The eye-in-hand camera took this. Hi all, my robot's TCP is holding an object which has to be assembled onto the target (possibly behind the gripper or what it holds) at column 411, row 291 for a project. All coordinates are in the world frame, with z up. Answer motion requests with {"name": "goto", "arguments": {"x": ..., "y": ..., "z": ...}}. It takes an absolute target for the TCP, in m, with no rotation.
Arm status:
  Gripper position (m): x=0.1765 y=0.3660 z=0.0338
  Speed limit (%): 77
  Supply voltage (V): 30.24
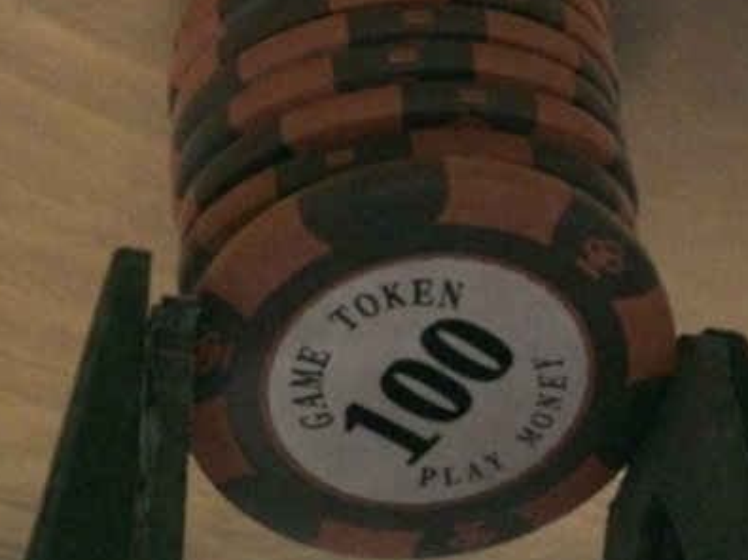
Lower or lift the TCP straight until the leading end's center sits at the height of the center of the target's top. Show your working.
Now at x=0.1765 y=0.3660 z=0.0338
Move by x=0.0000 y=0.0000 z=-0.0100
x: 0.1765 + 0.0000 = 0.1765
y: 0.3660 + 0.0000 = 0.3660
z: 0.0338 - 0.0100 = 0.0238
Answer: {"name": "goto", "arguments": {"x": 0.1765, "y": 0.3660, "z": 0.0238}}
